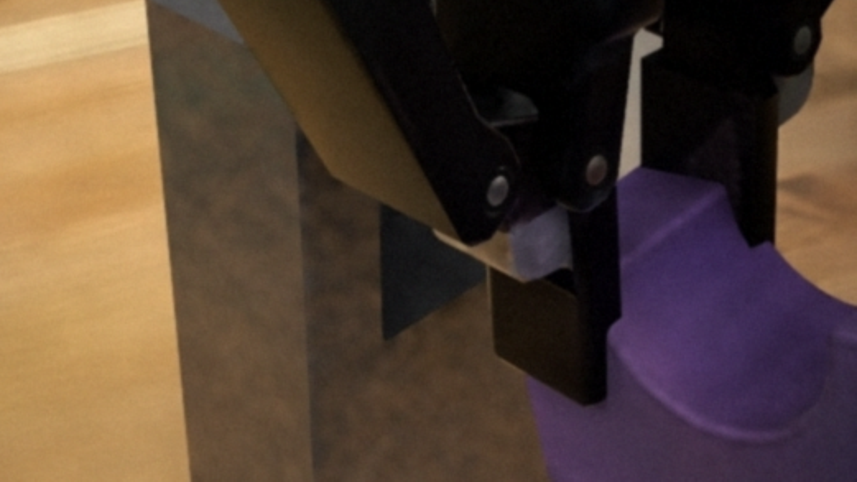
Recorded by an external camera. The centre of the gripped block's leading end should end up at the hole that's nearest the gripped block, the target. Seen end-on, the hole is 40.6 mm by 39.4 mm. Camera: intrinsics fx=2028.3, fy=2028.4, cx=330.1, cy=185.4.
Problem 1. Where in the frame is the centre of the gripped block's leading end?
[597, 317]
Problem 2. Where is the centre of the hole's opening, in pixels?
[463, 194]
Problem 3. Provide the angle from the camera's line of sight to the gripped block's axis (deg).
52
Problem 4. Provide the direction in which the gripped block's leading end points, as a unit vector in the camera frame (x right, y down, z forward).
[-0.68, -0.13, 0.72]
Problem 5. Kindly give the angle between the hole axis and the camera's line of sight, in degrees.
55
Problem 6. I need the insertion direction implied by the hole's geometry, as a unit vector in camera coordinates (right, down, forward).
[-0.69, -0.37, 0.62]
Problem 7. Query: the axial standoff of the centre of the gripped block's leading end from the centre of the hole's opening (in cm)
3.4
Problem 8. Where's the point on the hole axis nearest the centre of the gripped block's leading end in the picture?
[620, 275]
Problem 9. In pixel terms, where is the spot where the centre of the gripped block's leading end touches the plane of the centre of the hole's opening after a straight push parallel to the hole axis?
[441, 234]
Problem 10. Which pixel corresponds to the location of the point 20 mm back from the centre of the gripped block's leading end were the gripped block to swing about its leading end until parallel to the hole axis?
[700, 371]
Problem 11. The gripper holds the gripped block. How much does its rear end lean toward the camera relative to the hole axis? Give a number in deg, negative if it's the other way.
9
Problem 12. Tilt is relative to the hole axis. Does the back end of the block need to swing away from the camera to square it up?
Yes
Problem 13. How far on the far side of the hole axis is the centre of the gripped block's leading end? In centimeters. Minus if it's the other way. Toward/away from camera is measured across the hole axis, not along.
0.0
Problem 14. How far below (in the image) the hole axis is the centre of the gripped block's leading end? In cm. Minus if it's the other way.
0.8
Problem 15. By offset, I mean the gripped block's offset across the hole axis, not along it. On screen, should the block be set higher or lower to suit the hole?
higher
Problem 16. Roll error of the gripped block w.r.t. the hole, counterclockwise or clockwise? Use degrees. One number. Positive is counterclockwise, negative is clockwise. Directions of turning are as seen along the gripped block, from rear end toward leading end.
2
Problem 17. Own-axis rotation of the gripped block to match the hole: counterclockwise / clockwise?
clockwise
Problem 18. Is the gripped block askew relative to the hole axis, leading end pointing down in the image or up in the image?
down
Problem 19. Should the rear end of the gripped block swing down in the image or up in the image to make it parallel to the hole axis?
down
